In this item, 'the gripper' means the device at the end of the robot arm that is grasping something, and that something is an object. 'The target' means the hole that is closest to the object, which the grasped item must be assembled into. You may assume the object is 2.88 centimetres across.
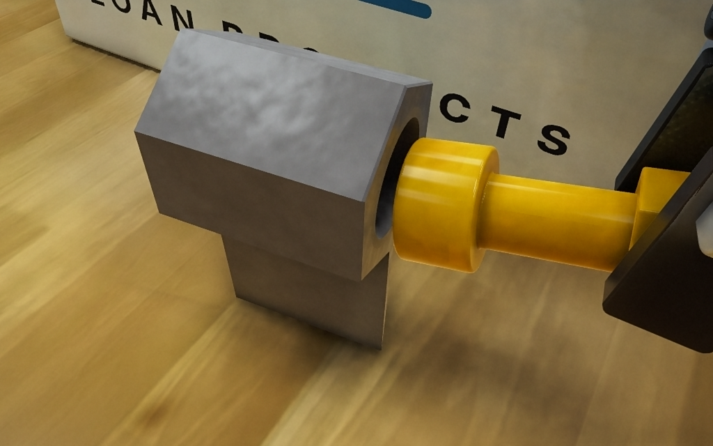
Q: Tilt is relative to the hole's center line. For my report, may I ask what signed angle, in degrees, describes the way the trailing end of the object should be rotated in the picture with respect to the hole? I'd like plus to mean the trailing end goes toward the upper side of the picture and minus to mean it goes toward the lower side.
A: -7°
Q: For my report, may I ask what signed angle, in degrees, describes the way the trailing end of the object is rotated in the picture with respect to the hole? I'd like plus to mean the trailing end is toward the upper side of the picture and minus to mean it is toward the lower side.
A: +7°
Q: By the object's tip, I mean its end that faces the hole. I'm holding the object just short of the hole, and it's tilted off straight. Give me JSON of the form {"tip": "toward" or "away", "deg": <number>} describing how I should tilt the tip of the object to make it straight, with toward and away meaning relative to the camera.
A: {"tip": "toward", "deg": 6}
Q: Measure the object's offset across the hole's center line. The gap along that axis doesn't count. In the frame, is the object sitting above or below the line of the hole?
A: Below
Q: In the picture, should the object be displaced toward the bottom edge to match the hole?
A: No
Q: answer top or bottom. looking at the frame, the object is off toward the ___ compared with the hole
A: bottom
